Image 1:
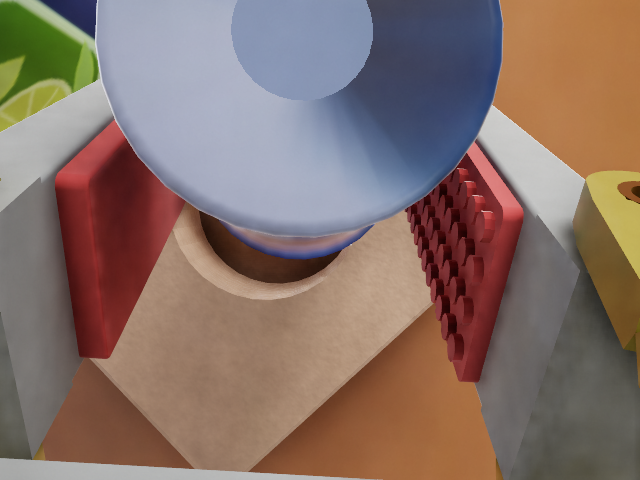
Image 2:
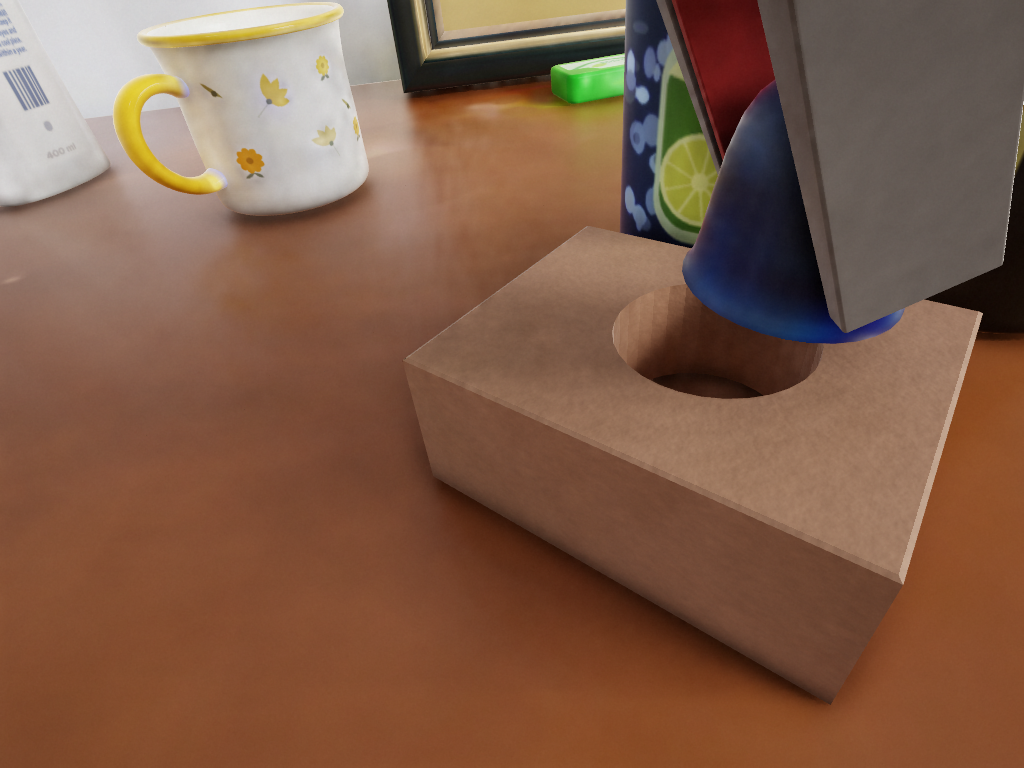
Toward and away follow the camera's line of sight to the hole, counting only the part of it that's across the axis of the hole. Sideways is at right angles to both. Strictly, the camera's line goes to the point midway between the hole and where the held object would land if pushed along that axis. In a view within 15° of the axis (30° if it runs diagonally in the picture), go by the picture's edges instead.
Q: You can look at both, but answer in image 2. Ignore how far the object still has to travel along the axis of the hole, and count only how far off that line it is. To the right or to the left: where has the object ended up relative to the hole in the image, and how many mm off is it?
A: To the right, 13 mm
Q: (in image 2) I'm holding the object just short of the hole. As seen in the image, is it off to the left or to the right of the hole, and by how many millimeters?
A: To the right, 13 mm
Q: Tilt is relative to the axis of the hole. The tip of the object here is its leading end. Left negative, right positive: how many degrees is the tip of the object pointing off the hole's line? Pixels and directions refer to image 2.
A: -5°
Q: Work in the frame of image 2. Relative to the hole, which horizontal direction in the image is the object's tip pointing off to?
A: Left
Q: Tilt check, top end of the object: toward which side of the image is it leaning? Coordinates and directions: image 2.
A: Right
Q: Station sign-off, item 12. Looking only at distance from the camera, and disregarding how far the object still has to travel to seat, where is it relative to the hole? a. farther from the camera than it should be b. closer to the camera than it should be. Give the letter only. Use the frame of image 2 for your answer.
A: b
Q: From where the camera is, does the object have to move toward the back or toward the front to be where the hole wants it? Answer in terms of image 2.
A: back
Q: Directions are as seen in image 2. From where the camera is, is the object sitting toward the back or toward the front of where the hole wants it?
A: front
